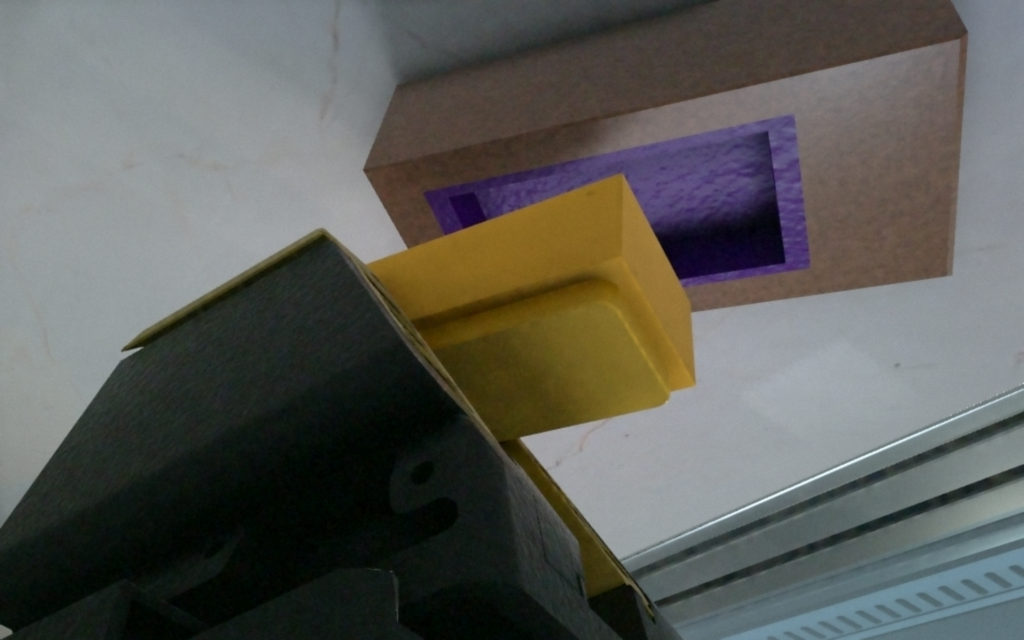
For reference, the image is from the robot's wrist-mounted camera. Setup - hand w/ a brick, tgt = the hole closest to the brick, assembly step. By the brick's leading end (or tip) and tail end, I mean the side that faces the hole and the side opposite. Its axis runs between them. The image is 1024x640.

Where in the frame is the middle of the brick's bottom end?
(494, 293)
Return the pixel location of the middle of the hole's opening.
(618, 230)
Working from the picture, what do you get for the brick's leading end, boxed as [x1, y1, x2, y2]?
[307, 171, 691, 382]
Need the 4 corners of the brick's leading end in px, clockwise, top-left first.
(307, 284), (622, 171), (691, 303), (401, 382)
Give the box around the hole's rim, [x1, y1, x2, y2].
[447, 130, 785, 307]
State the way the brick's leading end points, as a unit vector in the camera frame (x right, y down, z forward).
[0.10, -0.73, 0.67]
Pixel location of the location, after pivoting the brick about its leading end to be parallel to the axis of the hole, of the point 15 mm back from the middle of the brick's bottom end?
(483, 355)
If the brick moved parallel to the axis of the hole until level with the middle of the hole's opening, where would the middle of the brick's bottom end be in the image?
(515, 179)
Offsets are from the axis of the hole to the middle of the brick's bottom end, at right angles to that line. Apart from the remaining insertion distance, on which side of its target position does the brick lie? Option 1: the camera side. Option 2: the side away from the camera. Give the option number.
1
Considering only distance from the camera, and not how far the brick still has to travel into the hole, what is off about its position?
It is too close to the camera
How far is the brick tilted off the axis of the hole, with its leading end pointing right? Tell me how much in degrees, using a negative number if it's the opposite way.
-1
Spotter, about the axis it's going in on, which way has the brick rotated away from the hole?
Counterclockwise
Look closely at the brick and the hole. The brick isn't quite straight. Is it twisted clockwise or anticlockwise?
anticlockwise
